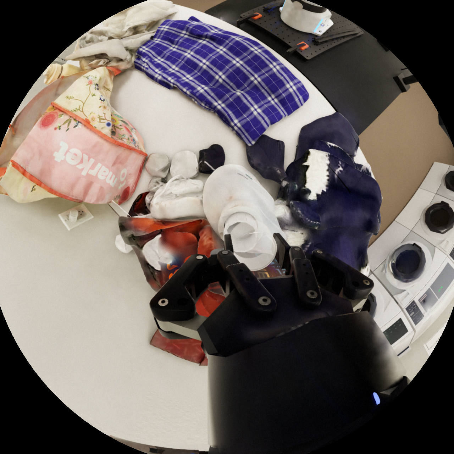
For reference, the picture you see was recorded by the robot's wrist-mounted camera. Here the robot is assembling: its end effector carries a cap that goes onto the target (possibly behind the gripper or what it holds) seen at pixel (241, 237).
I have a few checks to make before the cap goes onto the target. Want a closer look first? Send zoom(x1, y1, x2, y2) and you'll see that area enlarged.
zoom(180, 180, 290, 290)
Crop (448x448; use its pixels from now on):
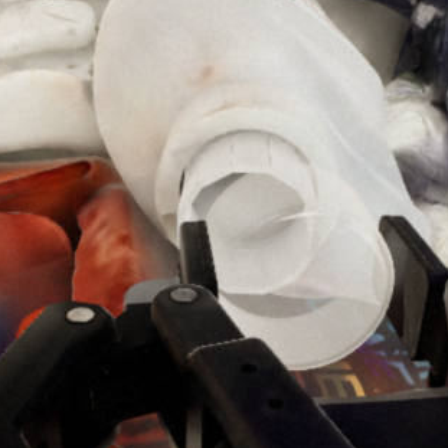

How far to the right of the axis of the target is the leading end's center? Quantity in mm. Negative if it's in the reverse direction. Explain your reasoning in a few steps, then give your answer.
Leading end at [286, 245], target at [248, 233]
Gap along the axis ≈ 8.2 mm
Pushed straight on, it lands at [285, 232]
Its miss has a component of 36.5 px right
Scale that way ≈ 3.67 px/mm
Offset = 36.5 / 3.67 = 9.9 mm
So: 9.9

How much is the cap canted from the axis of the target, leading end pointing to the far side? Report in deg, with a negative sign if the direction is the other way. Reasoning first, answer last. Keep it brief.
Leading end at [286, 245]
20 mm back along its center line: [300, 282]
If it were straight, that would be at [290, 285]
The difference has a component of 1.2 px to the near side
At about 3.66 px/mm, that's 1.2 / 3.66 = 0.3 mm
Its rear end leans asin(0.3 / 20) = 1° that way, so its leading end points to the far side
So: 1

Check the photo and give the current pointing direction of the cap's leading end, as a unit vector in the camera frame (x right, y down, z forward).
[-0.04, -0.36, 0.93]

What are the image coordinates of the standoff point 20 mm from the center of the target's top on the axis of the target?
[248, 269]

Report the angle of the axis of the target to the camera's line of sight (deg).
26
